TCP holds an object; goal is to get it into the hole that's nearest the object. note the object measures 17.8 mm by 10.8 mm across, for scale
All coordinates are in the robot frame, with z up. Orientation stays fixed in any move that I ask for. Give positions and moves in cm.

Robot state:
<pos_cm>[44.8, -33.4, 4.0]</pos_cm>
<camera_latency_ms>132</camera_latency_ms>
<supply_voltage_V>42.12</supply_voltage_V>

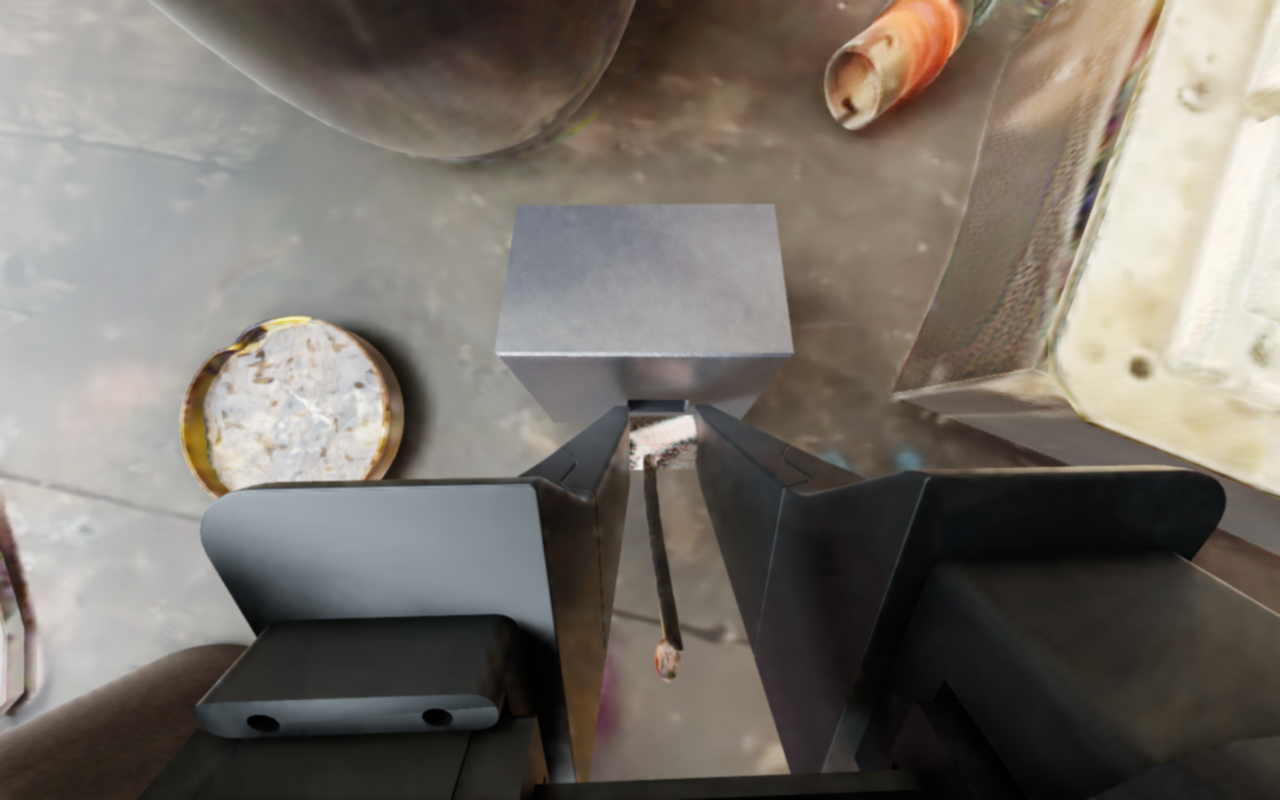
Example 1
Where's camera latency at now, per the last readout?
132 ms

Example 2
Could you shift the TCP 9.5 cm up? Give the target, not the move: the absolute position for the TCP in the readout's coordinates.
[44.8, -33.4, 13.5]
